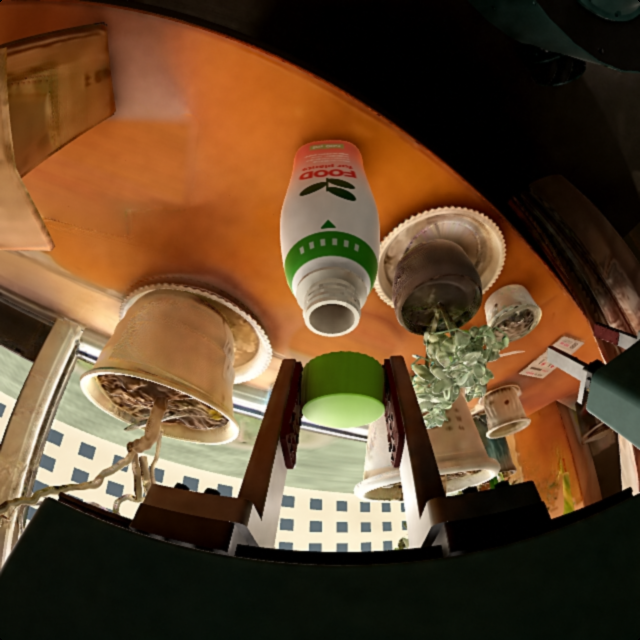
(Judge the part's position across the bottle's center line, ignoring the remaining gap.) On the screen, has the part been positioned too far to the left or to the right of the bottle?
It has been positioned too far to the right.
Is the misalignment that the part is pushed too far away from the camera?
No
